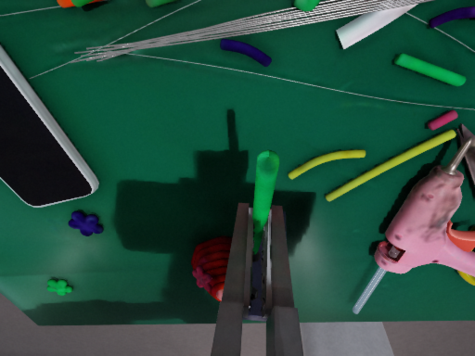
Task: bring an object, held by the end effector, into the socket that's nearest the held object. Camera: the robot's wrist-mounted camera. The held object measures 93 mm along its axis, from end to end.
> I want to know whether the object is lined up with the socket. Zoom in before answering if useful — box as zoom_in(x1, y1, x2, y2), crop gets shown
zoom_in(200, 210, 300, 310)
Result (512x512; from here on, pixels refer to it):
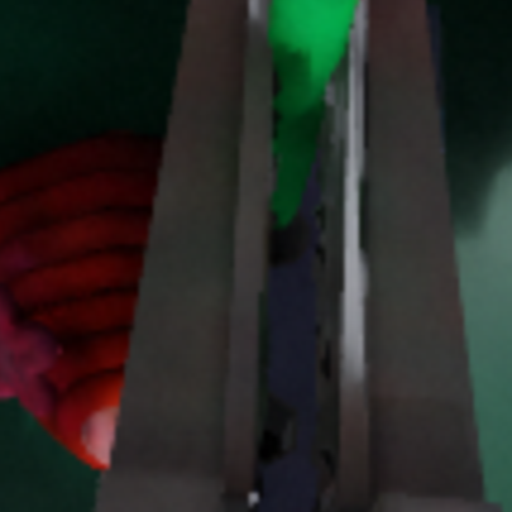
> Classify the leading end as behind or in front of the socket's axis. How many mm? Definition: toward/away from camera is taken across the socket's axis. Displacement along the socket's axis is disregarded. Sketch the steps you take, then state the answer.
Leading end at (268, 206), socket at (275, 234)
Gap along the axis ≈ 29.3 mm
Pushed straight in, it lands at (254, 275)
Its miss has a component of 44.9 px toward the viewer
Scale that way ≈ 7.71 px/mm
Offset = 44.9 / 7.71 = 5.8 mm
=> 5.8 mm in front
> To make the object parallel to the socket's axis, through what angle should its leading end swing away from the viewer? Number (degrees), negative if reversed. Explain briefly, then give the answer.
Leading end at (268, 206)
50 mm back along its center line: (298, 34)
If it were straight, that would be at (306, 15)
The difference has a component of 20.5 px toward the viewer
At about 11.53 px/mm, that's 20.5 / 11.53 = 1.8 mm
Its rear end leans asin(1.8 / 50) = 2° that way, so its leading end points away from the viewer
=> -2
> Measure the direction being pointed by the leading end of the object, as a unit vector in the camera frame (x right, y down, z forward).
[0.00, 0.51, 0.86]
